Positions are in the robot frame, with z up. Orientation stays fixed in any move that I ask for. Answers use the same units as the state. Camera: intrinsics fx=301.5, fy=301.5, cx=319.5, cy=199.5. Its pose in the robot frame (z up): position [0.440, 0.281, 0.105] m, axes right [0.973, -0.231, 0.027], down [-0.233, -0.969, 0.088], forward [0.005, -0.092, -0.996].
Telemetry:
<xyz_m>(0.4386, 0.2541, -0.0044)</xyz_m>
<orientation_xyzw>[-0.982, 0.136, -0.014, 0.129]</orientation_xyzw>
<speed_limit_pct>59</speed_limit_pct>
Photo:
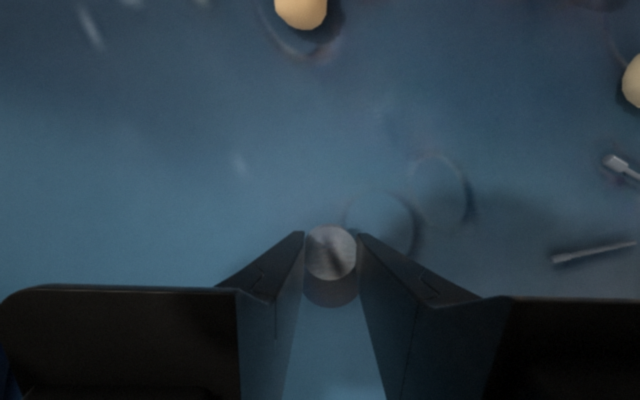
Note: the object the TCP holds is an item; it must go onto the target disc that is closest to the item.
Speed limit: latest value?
59%

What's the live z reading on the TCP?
-0.0044 m

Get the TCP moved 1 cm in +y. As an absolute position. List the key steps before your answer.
Now at (0.4386, 0.2541, -0.0044)
Move by (0.0000, 0.0100, 0.0000)
x: 0.4386 + 0.0000 = 0.4386
y: 0.2541 + 0.0100 = 0.2641
z: -0.0044 + 0.0000 = -0.0044
Answer: (0.4386, 0.2641, -0.0044)
